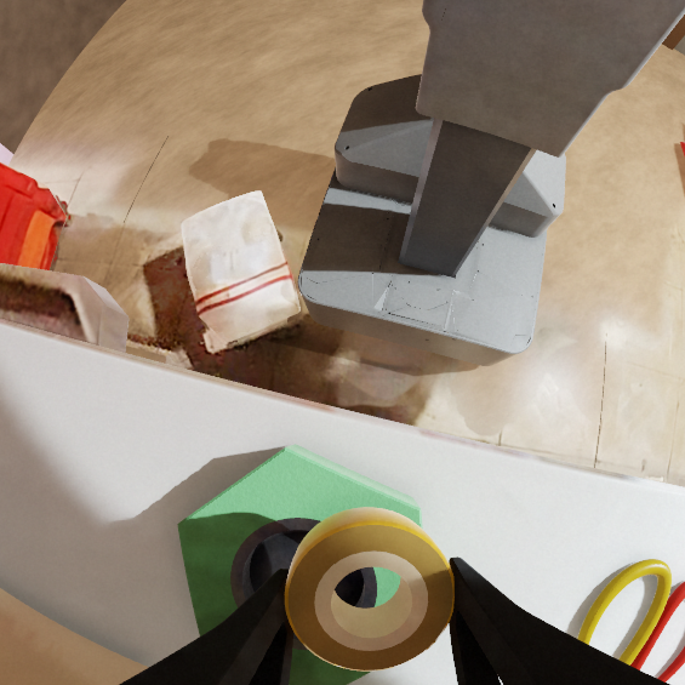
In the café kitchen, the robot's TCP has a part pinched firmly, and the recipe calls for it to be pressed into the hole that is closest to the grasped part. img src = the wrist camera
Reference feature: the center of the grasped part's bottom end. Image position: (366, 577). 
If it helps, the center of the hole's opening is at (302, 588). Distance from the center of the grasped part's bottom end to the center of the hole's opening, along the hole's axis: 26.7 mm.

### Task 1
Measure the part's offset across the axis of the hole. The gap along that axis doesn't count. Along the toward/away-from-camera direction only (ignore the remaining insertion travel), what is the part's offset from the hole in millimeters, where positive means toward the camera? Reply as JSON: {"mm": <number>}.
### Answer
{"mm": 19}
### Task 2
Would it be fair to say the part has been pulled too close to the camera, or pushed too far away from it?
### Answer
pulled
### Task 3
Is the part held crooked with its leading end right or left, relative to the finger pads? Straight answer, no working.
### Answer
Left
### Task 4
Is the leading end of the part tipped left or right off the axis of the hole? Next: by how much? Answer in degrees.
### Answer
3° left
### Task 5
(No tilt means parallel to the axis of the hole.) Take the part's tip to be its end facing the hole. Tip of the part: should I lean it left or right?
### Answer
Right.
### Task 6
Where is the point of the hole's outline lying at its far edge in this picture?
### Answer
(294, 639)
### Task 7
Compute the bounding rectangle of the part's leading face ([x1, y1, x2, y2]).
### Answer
[291, 506, 438, 640]
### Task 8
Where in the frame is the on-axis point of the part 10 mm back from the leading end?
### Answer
(369, 590)
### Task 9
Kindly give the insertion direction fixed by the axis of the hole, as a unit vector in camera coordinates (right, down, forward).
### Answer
[-0.04, 0.07, 1.00]
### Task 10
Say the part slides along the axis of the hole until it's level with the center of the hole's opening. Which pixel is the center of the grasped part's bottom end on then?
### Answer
(364, 550)
